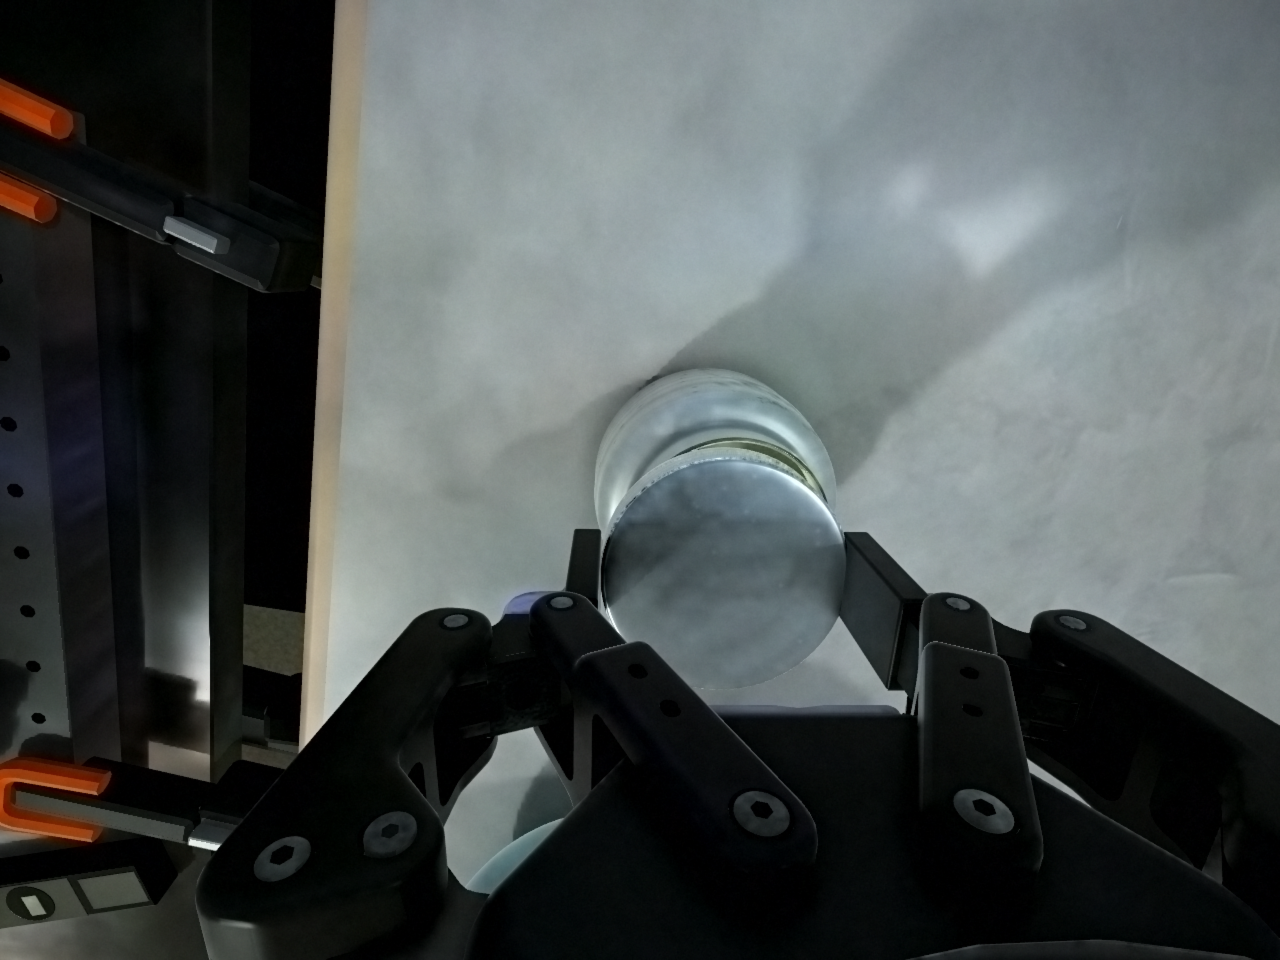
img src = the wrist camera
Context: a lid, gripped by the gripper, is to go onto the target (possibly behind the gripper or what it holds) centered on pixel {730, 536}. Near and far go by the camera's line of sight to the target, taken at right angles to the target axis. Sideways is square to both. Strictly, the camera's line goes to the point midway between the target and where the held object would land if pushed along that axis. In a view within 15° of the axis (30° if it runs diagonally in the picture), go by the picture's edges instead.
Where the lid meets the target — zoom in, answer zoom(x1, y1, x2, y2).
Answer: zoom(480, 310, 930, 760)
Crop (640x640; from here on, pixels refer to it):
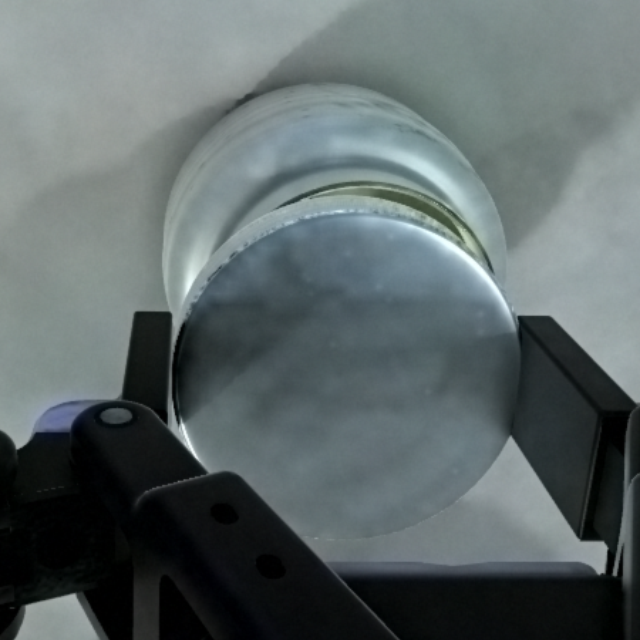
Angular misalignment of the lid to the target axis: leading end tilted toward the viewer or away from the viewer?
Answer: Away
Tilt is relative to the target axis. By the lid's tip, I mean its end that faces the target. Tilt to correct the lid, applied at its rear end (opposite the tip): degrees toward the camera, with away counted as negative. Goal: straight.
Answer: -4°
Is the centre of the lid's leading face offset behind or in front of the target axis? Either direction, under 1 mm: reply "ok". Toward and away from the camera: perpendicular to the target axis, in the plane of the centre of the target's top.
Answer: ok
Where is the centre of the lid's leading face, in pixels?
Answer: [339, 358]
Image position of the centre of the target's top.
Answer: [356, 322]
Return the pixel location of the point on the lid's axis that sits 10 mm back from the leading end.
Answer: [347, 378]
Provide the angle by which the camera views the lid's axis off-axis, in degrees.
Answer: 23
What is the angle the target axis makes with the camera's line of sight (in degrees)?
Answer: 25
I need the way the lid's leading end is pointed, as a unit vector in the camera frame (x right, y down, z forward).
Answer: [-0.02, -0.25, 0.97]
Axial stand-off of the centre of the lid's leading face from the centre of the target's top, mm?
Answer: 11.6 mm
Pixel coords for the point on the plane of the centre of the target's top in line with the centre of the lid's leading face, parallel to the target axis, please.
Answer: [330, 333]
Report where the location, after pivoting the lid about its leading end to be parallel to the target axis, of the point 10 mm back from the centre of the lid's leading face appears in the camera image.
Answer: [348, 382]
